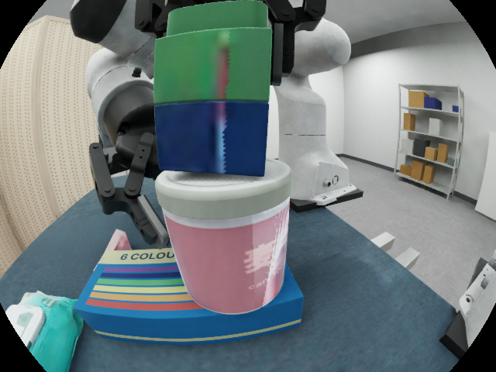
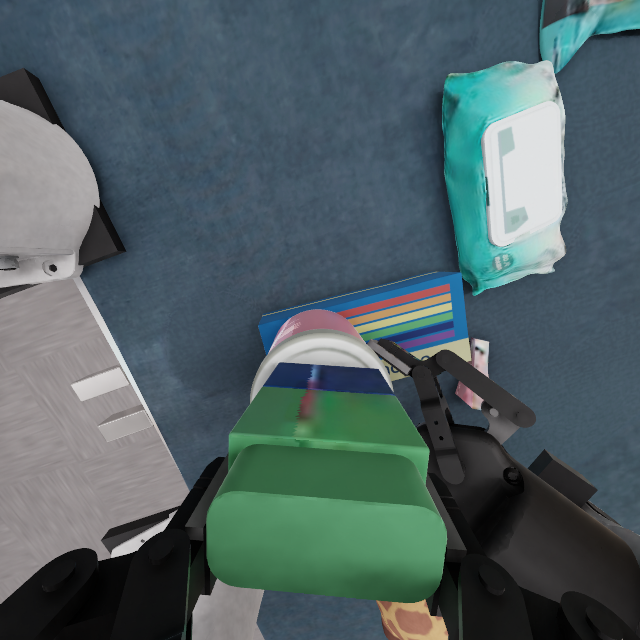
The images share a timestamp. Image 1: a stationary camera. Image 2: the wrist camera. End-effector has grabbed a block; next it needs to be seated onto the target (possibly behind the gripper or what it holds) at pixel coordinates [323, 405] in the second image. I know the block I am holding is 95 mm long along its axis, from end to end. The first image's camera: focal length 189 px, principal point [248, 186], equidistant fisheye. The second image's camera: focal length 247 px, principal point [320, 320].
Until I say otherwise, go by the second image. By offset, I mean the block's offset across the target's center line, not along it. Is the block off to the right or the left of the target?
It's off to the right.

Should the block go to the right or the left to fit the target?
It should go to the left.

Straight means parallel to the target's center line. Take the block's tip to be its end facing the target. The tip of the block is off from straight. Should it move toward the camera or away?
toward

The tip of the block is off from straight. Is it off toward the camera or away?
away

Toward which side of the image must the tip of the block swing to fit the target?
Left

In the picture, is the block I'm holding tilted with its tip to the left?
No
